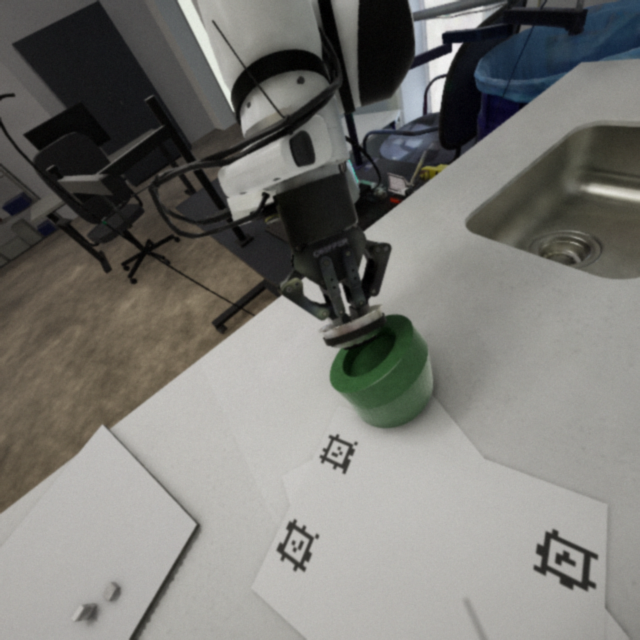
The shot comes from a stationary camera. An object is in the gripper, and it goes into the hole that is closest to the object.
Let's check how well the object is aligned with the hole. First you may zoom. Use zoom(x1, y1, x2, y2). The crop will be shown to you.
zoom(330, 270, 440, 380)
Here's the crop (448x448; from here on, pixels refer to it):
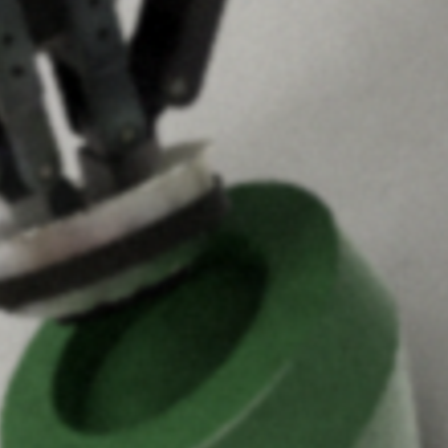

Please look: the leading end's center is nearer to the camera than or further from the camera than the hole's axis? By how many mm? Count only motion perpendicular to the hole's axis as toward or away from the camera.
Can't tell exactly from this view: somewhere between 5.0 mm nearer and 5.0 mm further. I'd look again from closer, or from another side.

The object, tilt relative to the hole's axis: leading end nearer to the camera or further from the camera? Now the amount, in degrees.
nearer, 16 deg

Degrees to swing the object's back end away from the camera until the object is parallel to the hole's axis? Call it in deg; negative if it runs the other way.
-16

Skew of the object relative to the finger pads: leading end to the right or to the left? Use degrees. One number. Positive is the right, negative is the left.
0

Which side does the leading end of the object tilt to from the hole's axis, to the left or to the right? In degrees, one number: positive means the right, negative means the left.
-20

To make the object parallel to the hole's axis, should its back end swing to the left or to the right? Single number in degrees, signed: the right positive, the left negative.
-20
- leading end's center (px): [122, 294]
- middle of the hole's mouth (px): [154, 328]
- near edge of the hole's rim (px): [205, 382]
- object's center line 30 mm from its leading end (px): [82, 198]
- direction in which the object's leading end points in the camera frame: [0.40, 0.92, 0.08]
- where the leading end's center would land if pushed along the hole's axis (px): [154, 328]
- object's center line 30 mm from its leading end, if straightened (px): [57, 223]
